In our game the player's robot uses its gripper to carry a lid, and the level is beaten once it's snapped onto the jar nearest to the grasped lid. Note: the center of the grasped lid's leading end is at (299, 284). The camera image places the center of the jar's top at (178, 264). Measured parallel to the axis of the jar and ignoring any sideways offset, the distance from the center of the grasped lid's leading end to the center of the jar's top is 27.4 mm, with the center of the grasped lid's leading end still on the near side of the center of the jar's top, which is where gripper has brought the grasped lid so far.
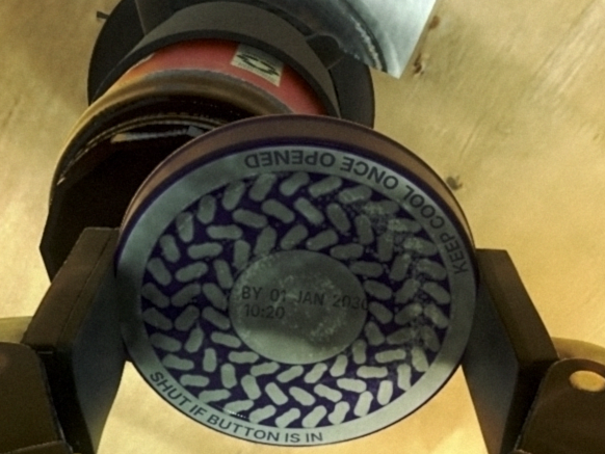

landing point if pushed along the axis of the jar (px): (301, 226)
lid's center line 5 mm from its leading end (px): (298, 299)
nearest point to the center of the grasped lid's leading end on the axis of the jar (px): (155, 328)
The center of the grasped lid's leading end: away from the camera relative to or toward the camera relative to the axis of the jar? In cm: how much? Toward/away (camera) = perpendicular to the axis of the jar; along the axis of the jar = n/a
1.54 cm toward
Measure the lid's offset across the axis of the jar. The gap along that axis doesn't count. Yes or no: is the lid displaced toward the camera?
Yes
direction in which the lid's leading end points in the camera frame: [-0.05, -0.53, 0.84]
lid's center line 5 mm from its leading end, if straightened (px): (298, 297)
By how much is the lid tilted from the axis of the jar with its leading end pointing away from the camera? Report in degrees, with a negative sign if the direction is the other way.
-5
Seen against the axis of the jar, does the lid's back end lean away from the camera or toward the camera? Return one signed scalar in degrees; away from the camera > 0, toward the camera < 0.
5
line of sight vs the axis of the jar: 28 deg
